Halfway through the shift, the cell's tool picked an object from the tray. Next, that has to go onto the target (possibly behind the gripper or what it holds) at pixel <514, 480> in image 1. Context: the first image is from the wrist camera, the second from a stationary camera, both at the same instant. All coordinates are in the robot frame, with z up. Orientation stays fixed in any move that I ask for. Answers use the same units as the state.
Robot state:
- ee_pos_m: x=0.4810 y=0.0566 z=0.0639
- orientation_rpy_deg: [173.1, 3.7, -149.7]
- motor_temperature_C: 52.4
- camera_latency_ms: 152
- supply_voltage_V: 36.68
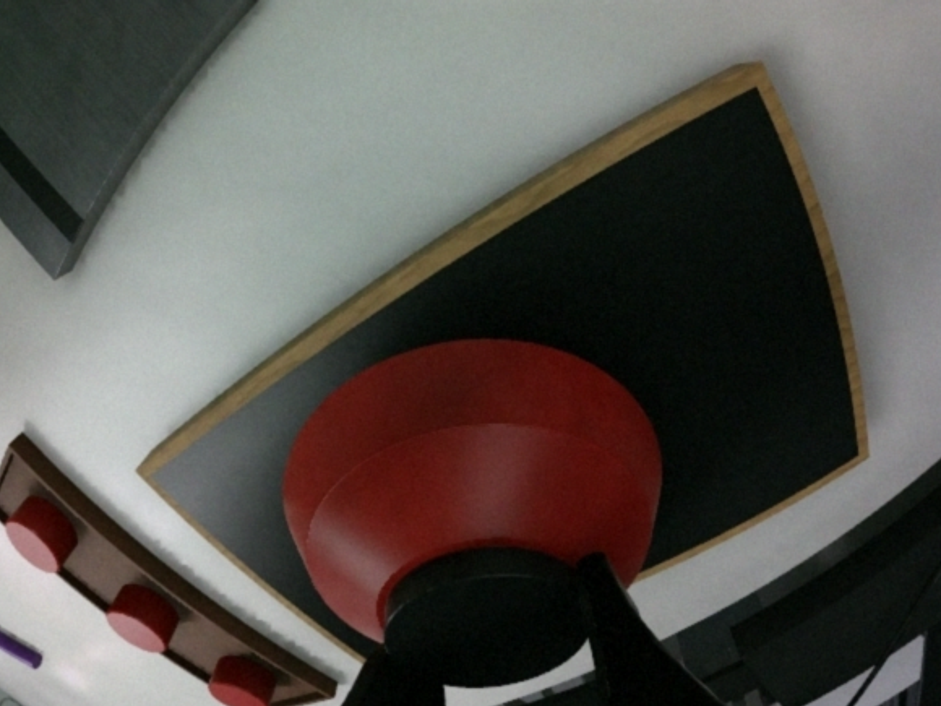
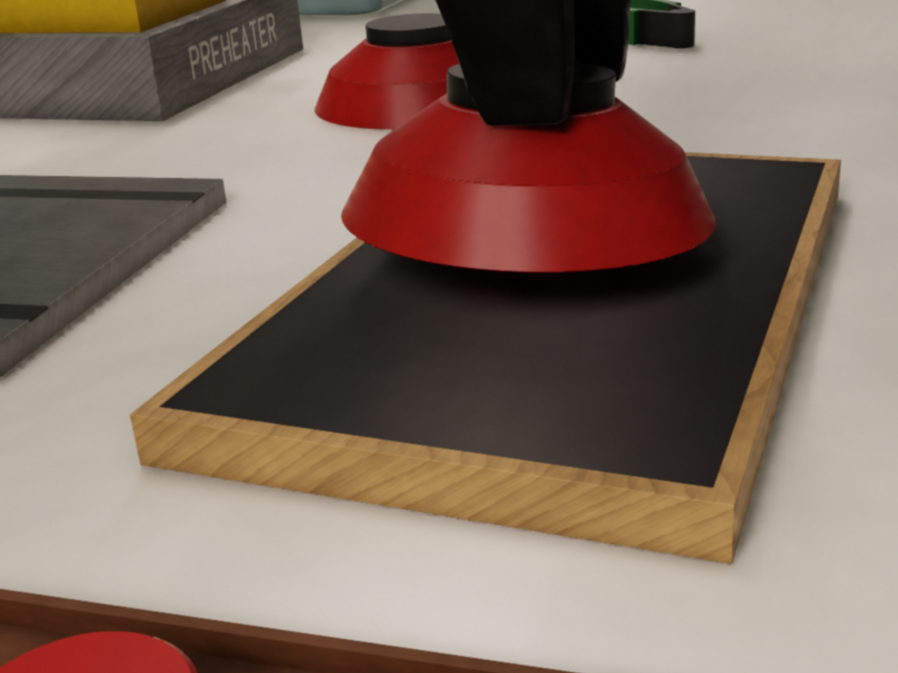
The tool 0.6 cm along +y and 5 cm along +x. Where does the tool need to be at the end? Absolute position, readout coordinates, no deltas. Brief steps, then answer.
Now at x=0.4810 y=0.0566 z=0.0639
Move by x=0.0500 y=0.0060 z=0.0000
x: 0.4810 + 0.0500 = 0.5310
y: 0.0566 + 0.0060 = 0.0626
z: 0.0639 + 0.0000 = 0.0639
Answer: x=0.5310 y=0.0626 z=0.0639
